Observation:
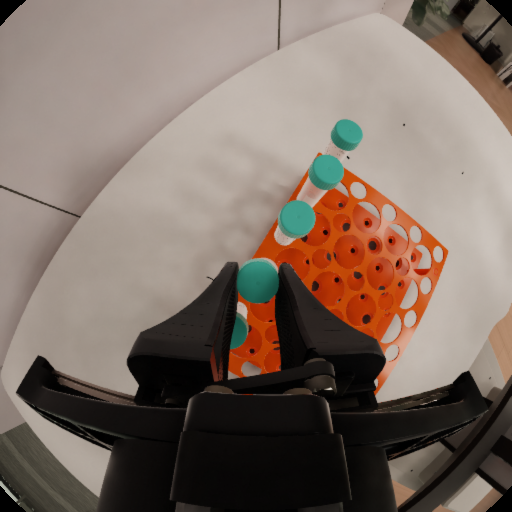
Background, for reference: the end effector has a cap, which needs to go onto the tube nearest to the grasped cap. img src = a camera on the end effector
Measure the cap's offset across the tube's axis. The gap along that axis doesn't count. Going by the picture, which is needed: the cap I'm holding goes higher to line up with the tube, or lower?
higher

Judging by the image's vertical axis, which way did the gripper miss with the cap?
Down

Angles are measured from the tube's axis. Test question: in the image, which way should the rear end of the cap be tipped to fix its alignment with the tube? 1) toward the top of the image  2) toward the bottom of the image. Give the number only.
1

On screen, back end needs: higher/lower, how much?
Higher, 9.0°

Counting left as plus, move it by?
-3 mm

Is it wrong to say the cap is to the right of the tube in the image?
Yes
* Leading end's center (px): (257,279)
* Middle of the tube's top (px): (263,273)
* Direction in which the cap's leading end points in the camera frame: [0.00, -0.08, 1.00]

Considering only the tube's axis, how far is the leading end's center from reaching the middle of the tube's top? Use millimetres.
Can't tell exactly when looking along the axis: about 0 to 11 mm. A look from the side would help.
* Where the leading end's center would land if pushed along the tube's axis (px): (257,278)
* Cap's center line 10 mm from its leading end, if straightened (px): (257,279)
